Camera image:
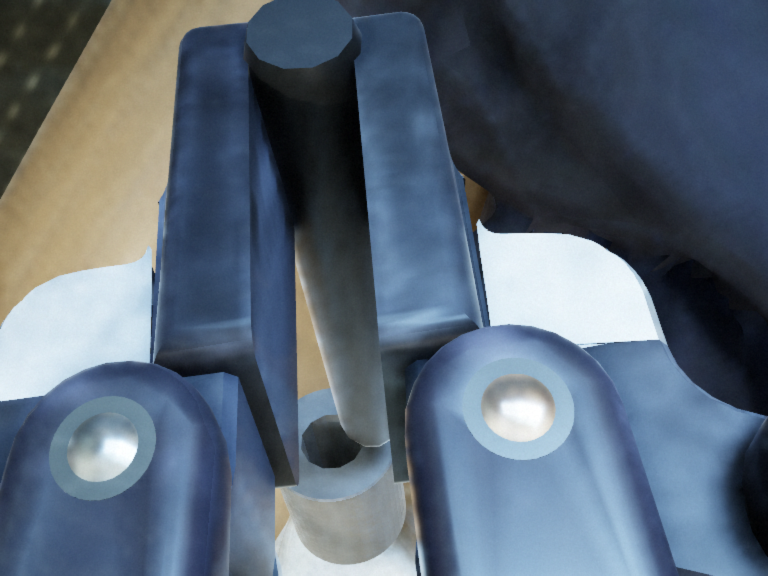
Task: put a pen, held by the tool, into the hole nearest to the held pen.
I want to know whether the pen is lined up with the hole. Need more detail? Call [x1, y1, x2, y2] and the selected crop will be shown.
[210, 200, 540, 530]
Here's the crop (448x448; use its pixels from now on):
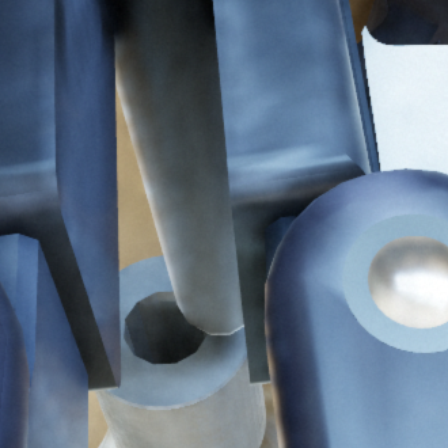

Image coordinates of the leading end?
(220, 304)

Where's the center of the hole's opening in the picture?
(165, 326)

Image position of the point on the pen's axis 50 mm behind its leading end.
(187, 121)

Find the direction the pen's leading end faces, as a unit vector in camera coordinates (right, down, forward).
[0.05, 0.49, 0.87]

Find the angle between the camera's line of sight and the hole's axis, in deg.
31.3°

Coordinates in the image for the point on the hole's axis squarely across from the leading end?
(158, 297)

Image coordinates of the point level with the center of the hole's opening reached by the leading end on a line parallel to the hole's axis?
(225, 333)

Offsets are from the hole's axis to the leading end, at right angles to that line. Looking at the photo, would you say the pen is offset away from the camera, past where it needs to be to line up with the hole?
No

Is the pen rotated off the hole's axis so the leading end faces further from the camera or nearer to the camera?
further
